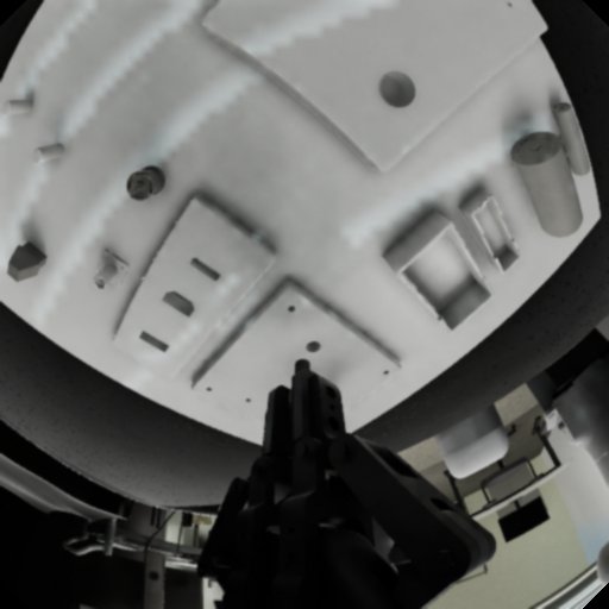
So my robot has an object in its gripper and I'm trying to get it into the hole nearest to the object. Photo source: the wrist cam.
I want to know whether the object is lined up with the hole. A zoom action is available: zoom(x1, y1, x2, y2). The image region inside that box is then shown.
zoom(250, 290, 370, 410)
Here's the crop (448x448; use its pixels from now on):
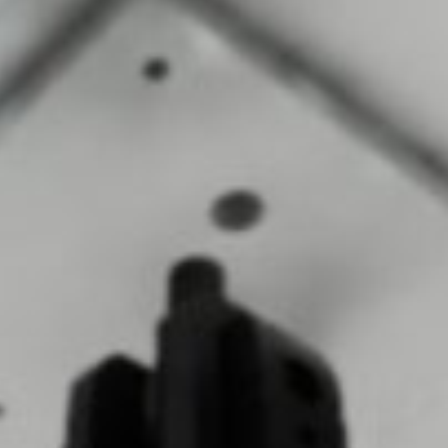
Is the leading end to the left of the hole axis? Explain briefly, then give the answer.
Leading end at [196, 273], hole at [237, 211]
Gap along the axis ≈ 19.0 mm
Pushed straight in, it lands at [185, 188]
Its miss has a component of 47.0 px left
Scale that way ≈ 6.15 px/mm
Offset = 47.0 / 6.15 = 7.6 mm
Answer: Yes
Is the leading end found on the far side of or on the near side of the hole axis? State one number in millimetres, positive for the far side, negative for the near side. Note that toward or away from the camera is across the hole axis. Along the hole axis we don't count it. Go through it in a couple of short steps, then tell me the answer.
Leading end at [196, 273], hole at [237, 211]
Gap along the axis ≈ 19.0 mm
Pushed straight in, it lands at [185, 188]
Its miss has a component of 31.1 px to the near side
Scale that way ≈ 4.48 px/mm
Offset = 31.1 / 4.48 = 6.9 mm
Answer: -6.9
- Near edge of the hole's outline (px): [234, 192]
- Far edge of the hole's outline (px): [239, 230]
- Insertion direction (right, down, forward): [-0.10, -0.57, 0.82]
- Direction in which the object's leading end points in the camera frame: [0.00, -0.58, 0.81]
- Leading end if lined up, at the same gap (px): [251, 296]
